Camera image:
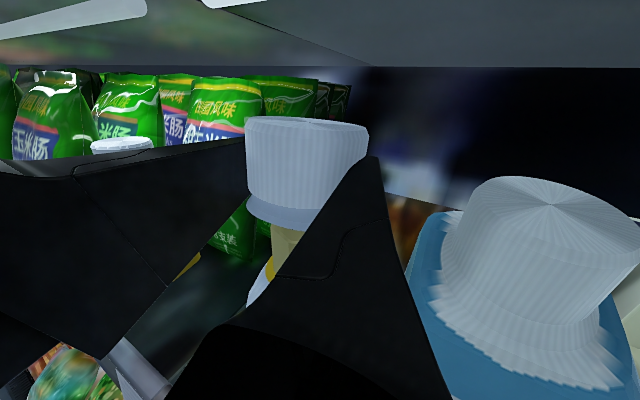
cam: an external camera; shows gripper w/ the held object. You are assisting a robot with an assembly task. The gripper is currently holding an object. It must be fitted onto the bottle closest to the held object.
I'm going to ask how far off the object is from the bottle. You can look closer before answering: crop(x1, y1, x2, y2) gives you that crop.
crop(190, 60, 400, 270)
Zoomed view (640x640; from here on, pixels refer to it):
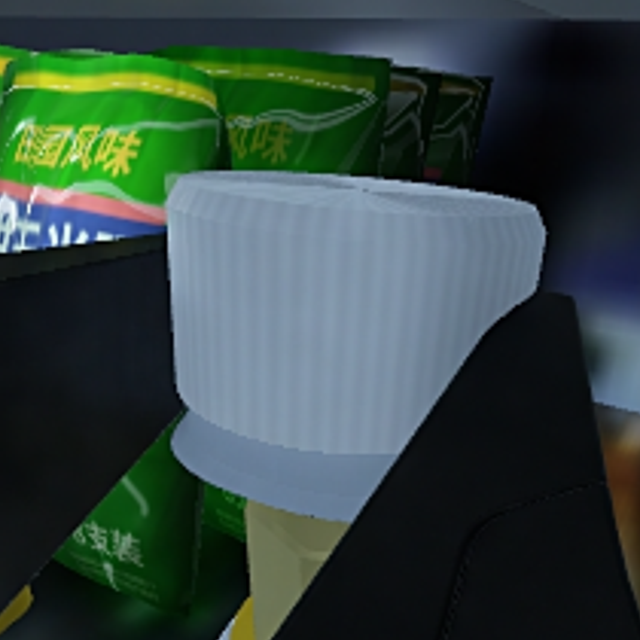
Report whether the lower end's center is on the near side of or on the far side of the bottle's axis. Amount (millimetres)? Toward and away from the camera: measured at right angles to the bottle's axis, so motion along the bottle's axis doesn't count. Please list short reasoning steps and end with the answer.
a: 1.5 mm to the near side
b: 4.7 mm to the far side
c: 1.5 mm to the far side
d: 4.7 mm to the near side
Lower end at x=347, y=431, bottle at x=367, y=489
Gap along the axis ≈ 11.1 mm
Pushed straight on, it lands at x=346, y=510
Its miss has a component of 21.1 px to the near side
Scale that way ≈ 4.49 px/mm
Offset = 21.1 / 4.49 = 4.7 mm
So: d
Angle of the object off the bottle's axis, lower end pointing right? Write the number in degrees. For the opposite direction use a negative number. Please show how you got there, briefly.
Lower end at x=347, y=431
20 mm back along its center line: x=358, y=255
If it were straight, that would be at x=348, y=257
The difference has a component of 9.1 px right
At about 9.85 px/mm, that's 9.1 / 9.85 = 0.9 mm
Its top leans asin(0.9 / 20) = 3° that way, so its lower end points left
So: -3
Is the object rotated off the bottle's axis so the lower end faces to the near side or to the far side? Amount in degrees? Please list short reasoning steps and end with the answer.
Lower end at x=347, y=431
20 mm back along its center line: x=358, y=255
If it were straight, that would be at x=348, y=257
The difference has a component of 2.6 px to the far side
At about 2.35 px/mm, that's 2.6 / 2.35 = 1.1 mm
Its top leans asin(1.1 / 20) = 3° that way, so its lower end points to the near side
So: Near side, 3°
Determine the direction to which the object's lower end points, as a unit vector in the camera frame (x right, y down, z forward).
[-0.09, 0.91, 0.41]
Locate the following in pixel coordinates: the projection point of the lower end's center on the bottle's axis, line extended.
x=369, y=413
